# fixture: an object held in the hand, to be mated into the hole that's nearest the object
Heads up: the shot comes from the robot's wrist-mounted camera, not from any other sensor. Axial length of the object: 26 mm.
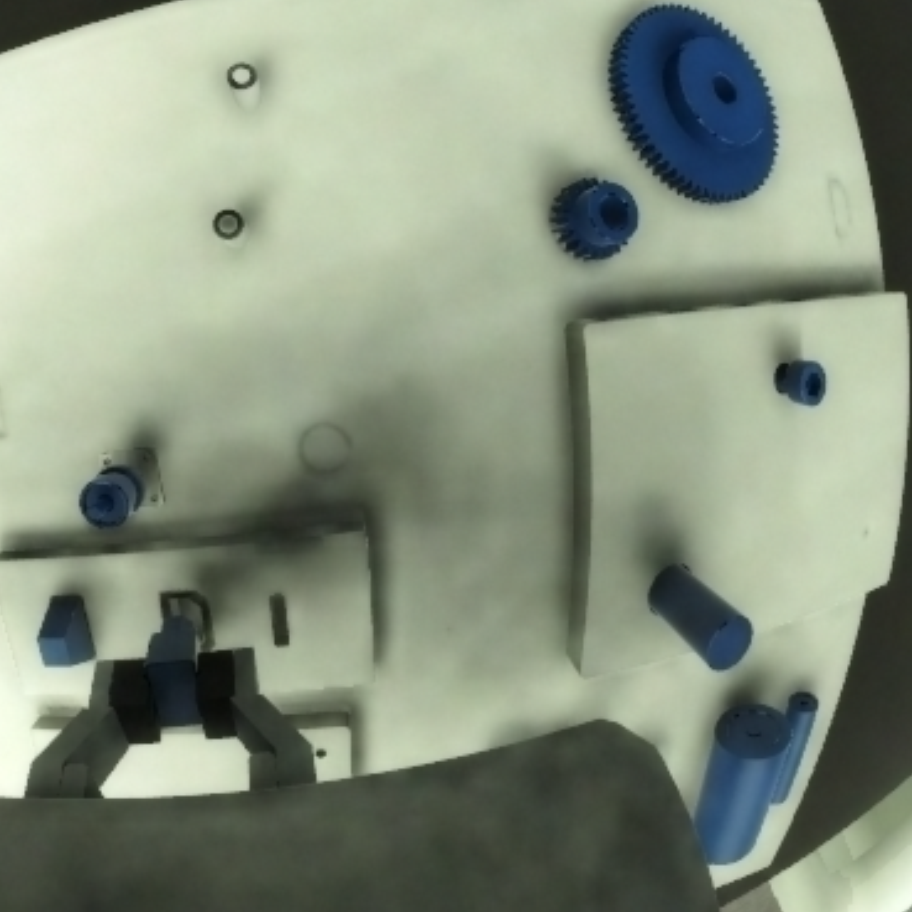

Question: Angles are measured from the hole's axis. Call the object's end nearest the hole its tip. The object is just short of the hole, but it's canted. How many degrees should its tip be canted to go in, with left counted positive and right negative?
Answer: -9°
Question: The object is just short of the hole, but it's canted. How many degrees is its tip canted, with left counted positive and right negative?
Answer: +9°
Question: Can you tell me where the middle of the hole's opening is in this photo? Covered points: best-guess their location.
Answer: x=188, y=625
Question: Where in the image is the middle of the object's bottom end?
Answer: x=183, y=641
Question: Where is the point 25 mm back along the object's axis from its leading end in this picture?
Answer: x=176, y=695
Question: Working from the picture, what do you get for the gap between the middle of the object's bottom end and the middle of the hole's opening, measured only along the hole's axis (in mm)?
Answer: 10.6 mm
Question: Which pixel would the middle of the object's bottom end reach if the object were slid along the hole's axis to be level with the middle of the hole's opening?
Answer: x=190, y=624
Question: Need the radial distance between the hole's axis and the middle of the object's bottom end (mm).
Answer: 0.6 mm
